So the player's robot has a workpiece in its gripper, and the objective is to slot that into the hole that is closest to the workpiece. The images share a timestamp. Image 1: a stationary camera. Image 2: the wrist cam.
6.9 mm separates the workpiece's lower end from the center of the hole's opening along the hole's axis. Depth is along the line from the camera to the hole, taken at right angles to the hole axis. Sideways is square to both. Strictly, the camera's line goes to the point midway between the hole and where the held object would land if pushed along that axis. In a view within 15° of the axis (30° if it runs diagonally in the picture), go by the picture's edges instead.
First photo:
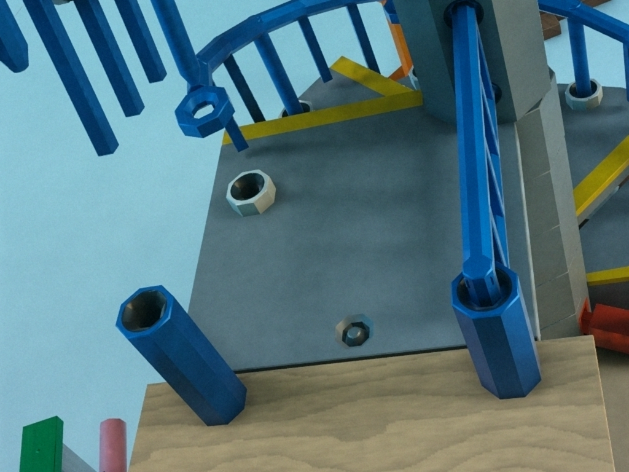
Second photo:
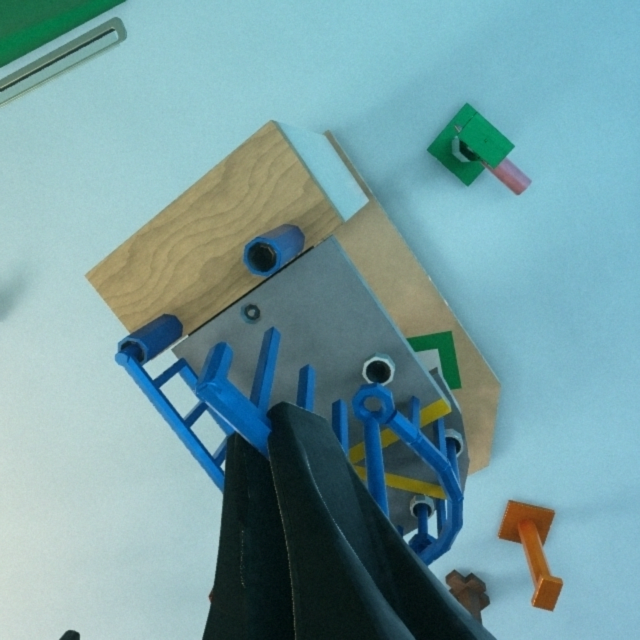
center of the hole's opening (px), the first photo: (201, 105)
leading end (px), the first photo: (195, 83)
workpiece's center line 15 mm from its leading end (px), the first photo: (175, 33)
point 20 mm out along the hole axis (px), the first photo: (169, 51)
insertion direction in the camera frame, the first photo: [0.32, 0.61, 0.72]
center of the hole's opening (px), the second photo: (372, 406)
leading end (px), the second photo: (370, 418)
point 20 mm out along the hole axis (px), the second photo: (367, 431)
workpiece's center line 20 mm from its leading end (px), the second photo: (373, 457)
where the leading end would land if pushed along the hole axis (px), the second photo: (371, 410)
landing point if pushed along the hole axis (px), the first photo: (205, 101)
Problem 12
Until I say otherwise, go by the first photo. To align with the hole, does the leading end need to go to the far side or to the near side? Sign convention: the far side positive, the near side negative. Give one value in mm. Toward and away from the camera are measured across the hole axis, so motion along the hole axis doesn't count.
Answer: -0.6
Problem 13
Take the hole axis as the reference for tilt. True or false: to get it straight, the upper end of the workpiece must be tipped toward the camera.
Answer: True
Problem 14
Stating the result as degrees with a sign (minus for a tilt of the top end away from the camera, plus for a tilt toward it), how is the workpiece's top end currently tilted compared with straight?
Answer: -13°
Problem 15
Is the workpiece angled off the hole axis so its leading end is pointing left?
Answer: yes
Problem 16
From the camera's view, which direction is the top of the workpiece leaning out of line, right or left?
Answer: Right
